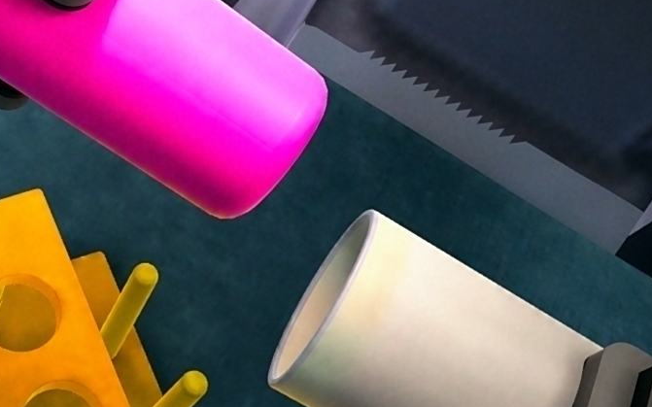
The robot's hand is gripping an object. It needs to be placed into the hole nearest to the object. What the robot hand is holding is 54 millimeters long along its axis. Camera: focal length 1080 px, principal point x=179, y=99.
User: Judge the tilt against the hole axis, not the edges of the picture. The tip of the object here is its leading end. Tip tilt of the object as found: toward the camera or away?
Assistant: As found, the tip is tilted 7° away from the camera.
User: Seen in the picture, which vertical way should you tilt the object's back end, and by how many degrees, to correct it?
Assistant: Down, 5°
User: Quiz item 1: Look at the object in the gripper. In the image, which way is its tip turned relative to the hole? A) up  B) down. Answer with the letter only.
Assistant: B
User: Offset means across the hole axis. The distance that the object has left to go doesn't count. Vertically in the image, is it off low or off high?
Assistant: High
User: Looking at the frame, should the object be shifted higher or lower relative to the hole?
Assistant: Lower
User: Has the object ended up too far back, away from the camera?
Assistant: No
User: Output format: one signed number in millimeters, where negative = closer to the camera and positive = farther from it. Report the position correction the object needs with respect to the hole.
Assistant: 11.8
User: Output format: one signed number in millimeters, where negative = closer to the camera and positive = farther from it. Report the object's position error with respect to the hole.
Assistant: -11.8
